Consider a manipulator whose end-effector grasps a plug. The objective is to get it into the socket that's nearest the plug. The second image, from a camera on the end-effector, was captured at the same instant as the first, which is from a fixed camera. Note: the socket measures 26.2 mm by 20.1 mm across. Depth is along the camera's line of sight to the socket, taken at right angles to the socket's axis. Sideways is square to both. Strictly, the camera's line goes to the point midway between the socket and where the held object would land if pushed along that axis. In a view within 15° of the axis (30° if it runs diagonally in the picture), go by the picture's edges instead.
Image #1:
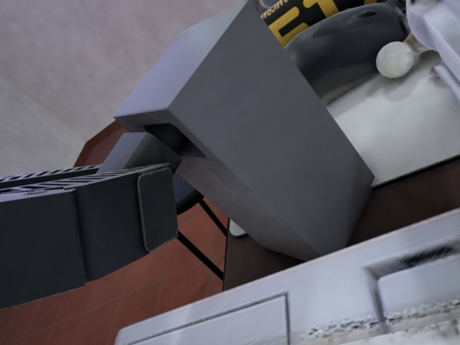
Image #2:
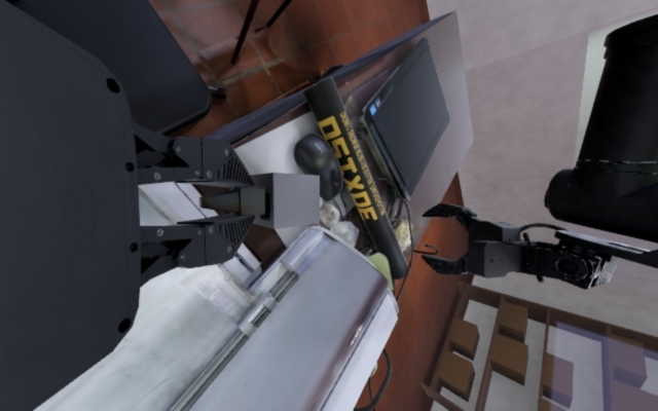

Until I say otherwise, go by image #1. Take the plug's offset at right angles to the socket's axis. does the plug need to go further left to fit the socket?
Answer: no
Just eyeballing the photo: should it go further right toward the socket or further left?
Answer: It should go further right.
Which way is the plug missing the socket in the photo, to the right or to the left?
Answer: It's missing it to the left.
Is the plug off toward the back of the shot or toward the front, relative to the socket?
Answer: Toward the back
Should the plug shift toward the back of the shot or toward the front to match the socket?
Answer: Toward the front
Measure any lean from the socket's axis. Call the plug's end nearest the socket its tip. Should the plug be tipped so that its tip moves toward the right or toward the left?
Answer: Its tip should move toward the right.
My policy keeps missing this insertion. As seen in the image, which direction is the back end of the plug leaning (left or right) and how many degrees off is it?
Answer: Right, 3.9 degrees
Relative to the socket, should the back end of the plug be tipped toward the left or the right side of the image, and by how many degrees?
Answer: Toward the left side, 3.9 degrees
